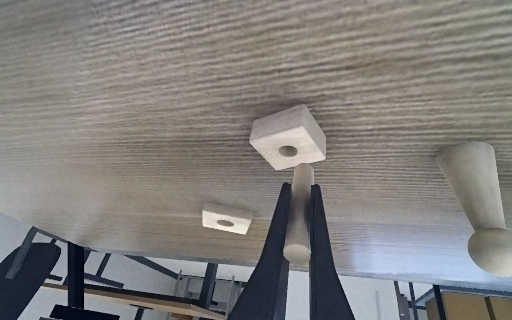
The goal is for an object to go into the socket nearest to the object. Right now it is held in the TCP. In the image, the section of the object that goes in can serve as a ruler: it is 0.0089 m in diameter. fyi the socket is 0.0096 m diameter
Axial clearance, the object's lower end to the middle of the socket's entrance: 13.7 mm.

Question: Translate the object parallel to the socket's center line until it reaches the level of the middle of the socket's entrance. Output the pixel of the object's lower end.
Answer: (305, 147)
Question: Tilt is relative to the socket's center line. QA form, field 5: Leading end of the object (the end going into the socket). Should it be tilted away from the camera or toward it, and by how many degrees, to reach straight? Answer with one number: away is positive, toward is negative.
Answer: -25°
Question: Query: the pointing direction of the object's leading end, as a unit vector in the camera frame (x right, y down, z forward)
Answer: [0.19, -0.51, 0.84]
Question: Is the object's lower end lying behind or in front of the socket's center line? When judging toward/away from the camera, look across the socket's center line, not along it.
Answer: In front
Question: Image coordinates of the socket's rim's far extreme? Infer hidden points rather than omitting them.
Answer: (287, 157)
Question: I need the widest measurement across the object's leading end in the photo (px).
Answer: 19
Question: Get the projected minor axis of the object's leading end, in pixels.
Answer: 16
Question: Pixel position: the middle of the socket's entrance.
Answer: (287, 151)
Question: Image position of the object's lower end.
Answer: (304, 170)
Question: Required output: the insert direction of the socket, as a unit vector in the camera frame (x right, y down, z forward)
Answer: [0.15, -0.82, 0.55]
